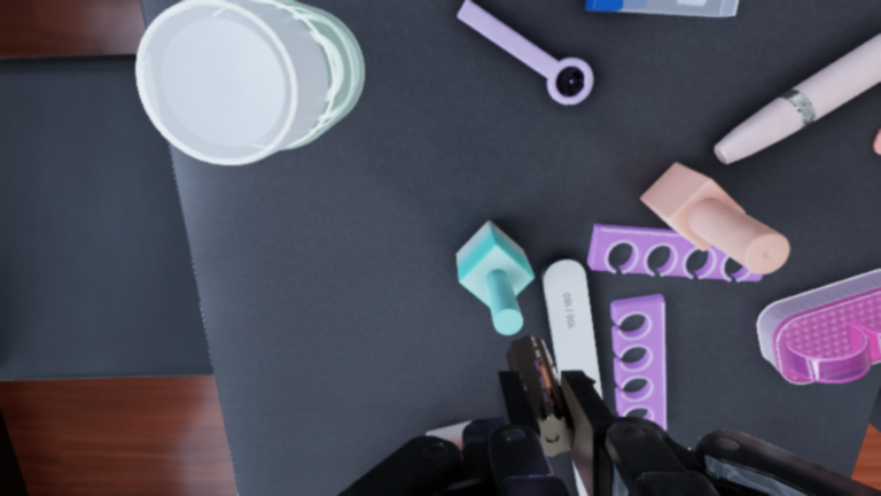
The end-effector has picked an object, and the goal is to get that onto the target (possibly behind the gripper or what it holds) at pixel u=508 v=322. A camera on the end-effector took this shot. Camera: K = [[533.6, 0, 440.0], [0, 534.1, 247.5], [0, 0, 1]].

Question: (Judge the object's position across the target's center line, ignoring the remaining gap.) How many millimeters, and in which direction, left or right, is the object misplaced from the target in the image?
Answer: 3.6 mm, right
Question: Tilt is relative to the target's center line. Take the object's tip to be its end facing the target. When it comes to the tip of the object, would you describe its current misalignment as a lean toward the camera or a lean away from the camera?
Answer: Away
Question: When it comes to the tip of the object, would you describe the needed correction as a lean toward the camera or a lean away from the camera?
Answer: Toward
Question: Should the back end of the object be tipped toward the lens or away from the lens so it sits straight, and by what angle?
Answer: Away from the lens, 2°
